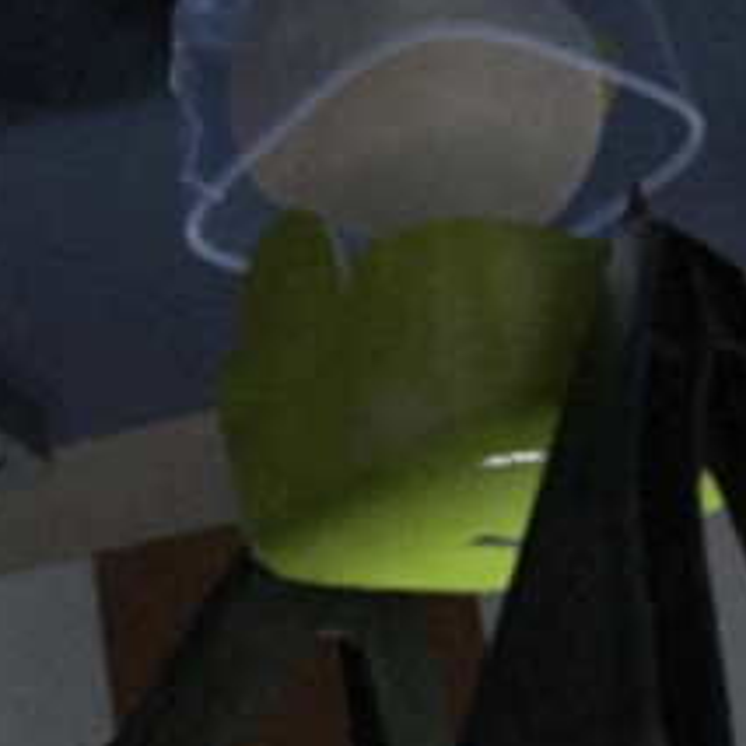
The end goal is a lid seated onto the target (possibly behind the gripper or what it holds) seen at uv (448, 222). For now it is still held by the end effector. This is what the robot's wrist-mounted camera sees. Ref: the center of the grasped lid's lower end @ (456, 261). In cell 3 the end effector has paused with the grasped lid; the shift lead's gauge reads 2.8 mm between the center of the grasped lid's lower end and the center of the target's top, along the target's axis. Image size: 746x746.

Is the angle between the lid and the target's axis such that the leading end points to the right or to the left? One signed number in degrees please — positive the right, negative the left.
+2
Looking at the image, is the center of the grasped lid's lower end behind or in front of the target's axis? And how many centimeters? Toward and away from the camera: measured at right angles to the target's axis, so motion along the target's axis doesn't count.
behind, 0.38 cm
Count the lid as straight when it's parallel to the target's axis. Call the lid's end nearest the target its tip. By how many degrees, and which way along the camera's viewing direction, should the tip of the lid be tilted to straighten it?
2° toward the camera
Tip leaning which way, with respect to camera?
Away from the camera.
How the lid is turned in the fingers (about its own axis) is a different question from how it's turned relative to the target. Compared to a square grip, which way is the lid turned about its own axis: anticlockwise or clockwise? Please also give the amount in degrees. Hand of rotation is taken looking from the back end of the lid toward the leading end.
anticlockwise, 1°
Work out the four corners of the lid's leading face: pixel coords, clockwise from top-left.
(250, 238), (300, 193), (631, 282), (578, 315)
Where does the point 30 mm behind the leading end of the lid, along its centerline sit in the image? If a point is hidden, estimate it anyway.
(509, 535)
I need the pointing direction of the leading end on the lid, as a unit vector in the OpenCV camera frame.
[-0.16, -0.88, 0.44]
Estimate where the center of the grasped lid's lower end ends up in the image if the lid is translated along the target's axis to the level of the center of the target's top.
(451, 238)
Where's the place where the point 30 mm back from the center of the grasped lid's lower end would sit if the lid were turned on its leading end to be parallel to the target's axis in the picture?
(519, 536)
